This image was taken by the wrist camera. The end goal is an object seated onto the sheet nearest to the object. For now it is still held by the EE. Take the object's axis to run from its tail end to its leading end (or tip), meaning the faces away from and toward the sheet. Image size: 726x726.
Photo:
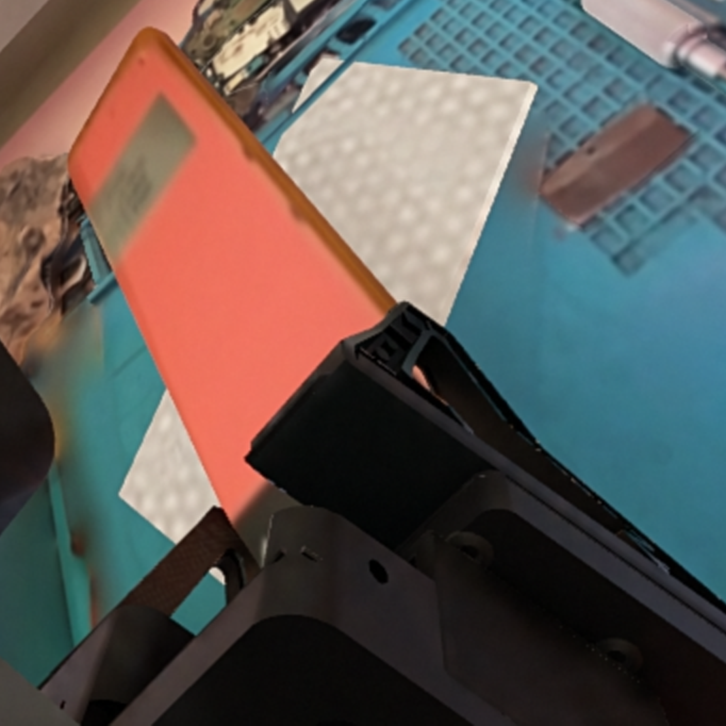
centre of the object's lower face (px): (214, 270)
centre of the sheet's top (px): (312, 294)
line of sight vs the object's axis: 45 deg
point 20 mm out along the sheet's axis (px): (277, 274)
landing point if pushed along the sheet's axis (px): (318, 327)
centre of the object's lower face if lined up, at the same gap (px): (211, 234)
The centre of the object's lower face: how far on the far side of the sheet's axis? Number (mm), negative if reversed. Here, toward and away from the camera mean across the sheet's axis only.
-9
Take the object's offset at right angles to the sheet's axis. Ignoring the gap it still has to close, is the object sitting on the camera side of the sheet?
Yes
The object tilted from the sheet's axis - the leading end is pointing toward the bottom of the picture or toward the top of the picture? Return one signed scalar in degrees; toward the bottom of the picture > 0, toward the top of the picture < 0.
-16
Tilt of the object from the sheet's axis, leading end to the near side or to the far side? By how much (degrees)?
far side, 5 deg
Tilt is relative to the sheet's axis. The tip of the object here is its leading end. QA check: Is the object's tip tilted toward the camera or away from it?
The tip is tilted 5° away from the camera.
